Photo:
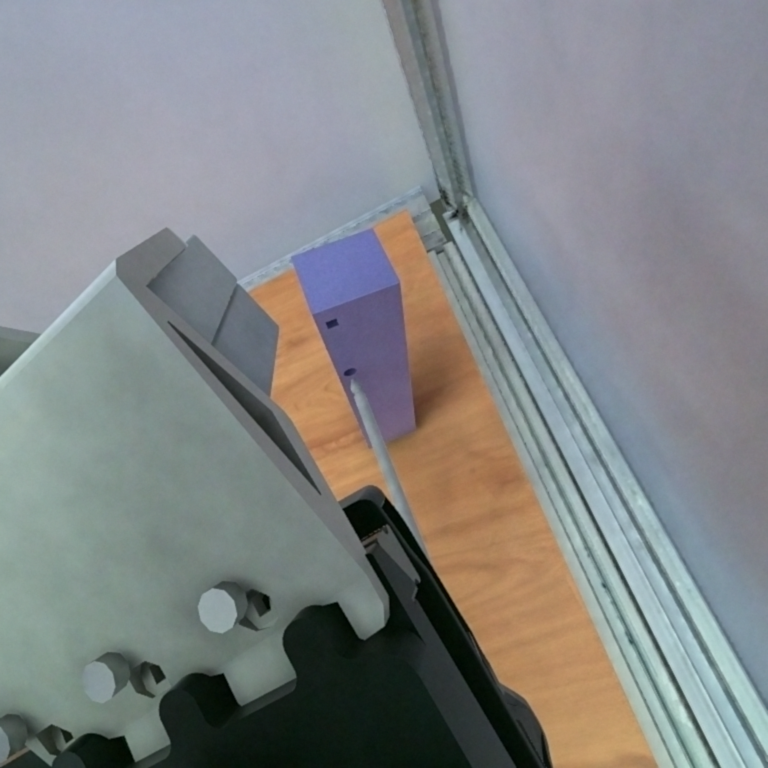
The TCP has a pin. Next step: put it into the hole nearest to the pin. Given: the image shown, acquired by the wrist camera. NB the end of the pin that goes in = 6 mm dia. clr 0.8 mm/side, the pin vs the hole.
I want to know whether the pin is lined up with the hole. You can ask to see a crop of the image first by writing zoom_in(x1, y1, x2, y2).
zoom_in(310, 350, 410, 450)
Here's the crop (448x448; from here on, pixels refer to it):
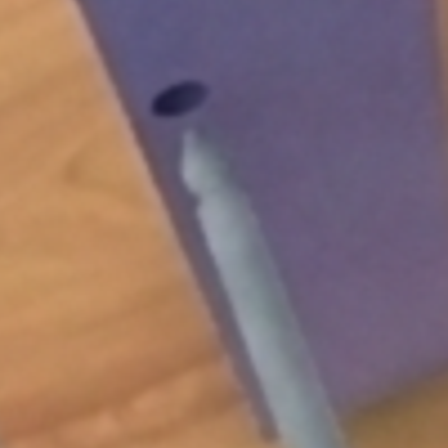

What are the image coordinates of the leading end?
(194, 132)

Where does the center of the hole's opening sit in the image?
(179, 99)

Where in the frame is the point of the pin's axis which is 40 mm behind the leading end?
(298, 403)

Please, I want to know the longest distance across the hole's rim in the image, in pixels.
62 px

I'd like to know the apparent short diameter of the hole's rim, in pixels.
31 px

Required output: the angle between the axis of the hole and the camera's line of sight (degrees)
60 degrees

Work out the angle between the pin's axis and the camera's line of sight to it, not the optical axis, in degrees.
52 degrees

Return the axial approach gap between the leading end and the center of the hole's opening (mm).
4.9 mm

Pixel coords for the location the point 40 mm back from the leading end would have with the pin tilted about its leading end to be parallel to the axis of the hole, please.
(307, 426)

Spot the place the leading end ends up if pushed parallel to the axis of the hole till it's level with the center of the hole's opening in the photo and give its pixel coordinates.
(181, 99)

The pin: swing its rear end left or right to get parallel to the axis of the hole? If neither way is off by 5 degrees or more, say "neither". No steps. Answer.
neither

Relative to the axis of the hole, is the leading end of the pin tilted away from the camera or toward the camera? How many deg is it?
away, 9 degrees

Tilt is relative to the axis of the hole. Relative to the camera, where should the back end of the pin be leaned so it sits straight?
Away from the camera

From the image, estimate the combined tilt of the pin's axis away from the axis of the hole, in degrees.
9 degrees
